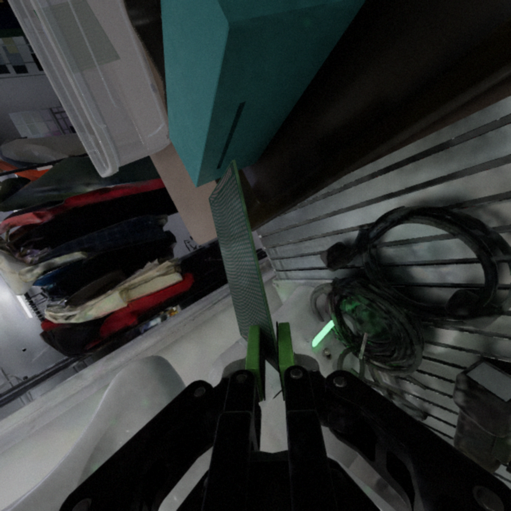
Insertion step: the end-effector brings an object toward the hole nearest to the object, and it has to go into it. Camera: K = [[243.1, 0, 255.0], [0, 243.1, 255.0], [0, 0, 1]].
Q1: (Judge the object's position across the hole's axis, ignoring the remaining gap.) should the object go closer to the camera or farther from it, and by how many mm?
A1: farther from the camera, 2.9 mm
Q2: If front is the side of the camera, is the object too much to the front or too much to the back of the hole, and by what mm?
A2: Too much to the front, 2.9 mm.
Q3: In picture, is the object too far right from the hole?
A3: No
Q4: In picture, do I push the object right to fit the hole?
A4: Yes
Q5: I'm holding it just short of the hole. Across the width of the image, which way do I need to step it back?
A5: To the right.
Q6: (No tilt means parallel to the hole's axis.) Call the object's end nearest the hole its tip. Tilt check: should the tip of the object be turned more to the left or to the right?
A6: left
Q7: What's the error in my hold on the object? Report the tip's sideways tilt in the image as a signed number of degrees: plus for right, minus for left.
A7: 14.7°
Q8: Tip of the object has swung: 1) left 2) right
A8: 2
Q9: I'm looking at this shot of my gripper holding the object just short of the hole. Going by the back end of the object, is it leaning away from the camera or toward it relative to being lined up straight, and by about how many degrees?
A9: Toward the camera, 2.0°
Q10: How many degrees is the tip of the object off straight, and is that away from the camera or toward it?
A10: 2.0°, away from the camera
